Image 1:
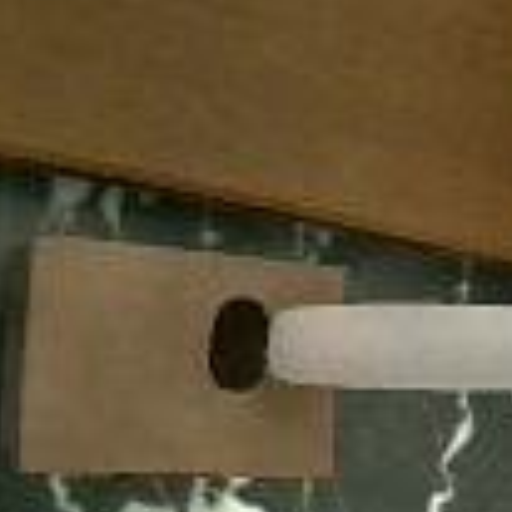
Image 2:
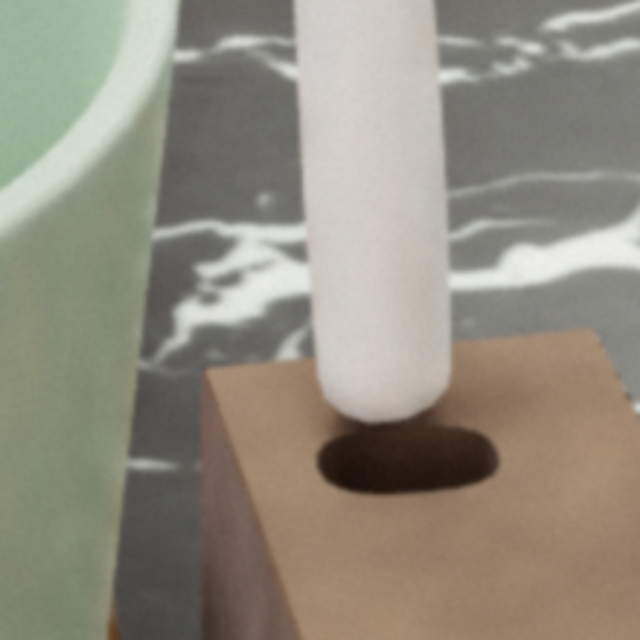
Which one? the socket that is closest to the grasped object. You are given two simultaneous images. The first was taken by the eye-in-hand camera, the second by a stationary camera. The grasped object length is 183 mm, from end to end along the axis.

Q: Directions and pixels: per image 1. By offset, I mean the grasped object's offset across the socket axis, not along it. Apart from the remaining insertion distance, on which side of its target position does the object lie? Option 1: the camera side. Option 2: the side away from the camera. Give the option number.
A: 2

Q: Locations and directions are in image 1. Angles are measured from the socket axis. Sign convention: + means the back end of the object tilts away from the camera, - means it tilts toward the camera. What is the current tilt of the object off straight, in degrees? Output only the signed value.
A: +12

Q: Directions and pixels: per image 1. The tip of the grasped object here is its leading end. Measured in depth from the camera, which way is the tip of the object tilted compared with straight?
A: Toward the camera

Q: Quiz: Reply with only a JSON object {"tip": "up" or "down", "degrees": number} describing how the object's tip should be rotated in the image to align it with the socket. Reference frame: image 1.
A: {"tip": "up", "degrees": 2}

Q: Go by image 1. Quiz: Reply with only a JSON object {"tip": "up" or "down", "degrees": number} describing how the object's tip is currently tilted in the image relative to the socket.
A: {"tip": "down", "degrees": 2}
